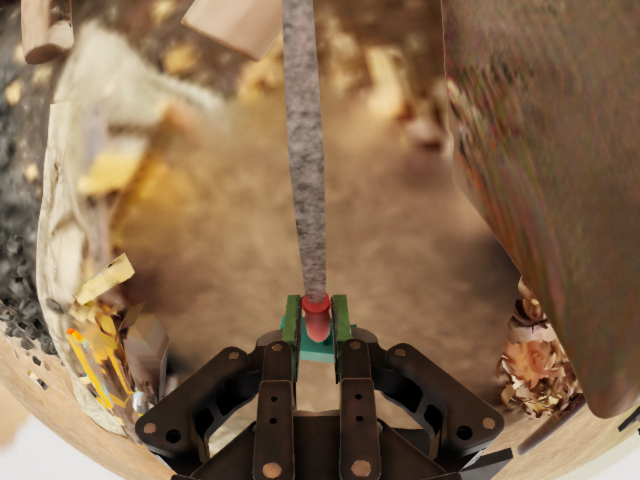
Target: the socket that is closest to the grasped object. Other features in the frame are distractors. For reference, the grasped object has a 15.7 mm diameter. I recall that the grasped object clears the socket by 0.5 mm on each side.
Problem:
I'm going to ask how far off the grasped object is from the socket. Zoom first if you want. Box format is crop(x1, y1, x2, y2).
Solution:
crop(270, 280, 370, 380)
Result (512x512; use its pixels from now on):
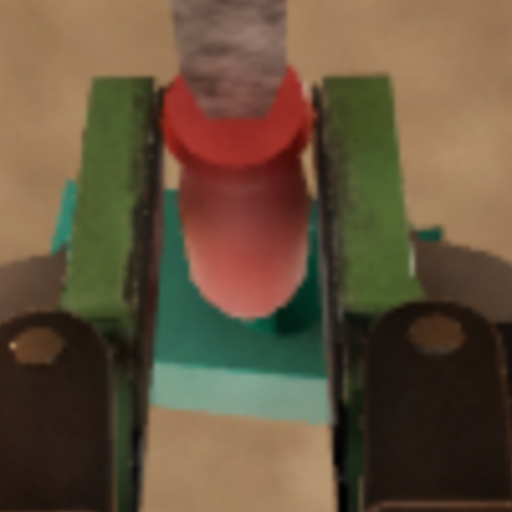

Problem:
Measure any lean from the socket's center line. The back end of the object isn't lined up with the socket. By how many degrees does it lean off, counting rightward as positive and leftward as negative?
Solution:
+15°

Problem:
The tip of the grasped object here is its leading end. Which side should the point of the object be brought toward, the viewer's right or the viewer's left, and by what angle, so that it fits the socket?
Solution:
The viewer's right, 15°

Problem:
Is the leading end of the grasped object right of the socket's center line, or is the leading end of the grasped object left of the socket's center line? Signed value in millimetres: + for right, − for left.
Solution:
-4

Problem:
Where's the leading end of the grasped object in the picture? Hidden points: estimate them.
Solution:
[249, 278]

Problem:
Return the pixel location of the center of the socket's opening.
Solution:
[284, 279]

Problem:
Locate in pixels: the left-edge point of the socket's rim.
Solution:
[226, 284]

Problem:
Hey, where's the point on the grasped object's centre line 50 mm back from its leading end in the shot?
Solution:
[239, 146]

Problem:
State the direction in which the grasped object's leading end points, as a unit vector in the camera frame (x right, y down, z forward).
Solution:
[0.02, 0.59, 0.81]

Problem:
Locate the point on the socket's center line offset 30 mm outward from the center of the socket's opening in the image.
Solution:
[219, 212]

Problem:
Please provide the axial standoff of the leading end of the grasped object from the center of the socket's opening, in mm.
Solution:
4 mm

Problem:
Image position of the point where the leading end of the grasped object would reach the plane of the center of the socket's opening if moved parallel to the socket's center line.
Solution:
[258, 286]

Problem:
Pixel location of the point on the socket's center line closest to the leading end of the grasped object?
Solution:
[276, 271]
